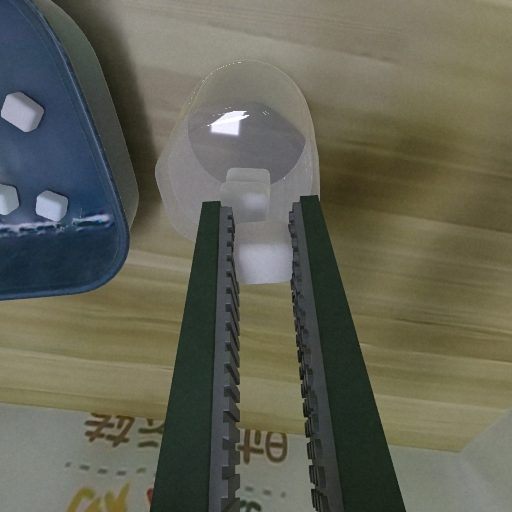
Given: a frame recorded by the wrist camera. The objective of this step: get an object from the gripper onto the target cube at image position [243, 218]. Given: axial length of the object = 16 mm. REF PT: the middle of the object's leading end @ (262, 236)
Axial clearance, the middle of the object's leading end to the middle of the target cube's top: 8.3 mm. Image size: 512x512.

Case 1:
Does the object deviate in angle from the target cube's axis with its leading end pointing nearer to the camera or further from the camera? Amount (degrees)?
1.1° further
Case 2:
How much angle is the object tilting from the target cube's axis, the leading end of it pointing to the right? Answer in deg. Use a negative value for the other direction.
-1.2
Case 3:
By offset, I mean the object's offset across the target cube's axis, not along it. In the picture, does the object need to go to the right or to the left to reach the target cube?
It needs to go to the left.
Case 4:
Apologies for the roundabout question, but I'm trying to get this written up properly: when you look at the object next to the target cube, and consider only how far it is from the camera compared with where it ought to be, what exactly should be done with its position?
Move it closer to the camera
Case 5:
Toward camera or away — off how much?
1.4 mm away from the camera.
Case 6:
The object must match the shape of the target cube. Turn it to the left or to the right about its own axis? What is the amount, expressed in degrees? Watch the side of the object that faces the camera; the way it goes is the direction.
7.1° right
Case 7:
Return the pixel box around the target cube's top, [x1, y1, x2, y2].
[219, 195, 267, 239]
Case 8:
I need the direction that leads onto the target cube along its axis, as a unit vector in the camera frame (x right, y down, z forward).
[0.01, -0.57, 0.82]
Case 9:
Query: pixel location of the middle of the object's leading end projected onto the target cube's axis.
(241, 231)
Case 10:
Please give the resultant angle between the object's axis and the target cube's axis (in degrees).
1.6
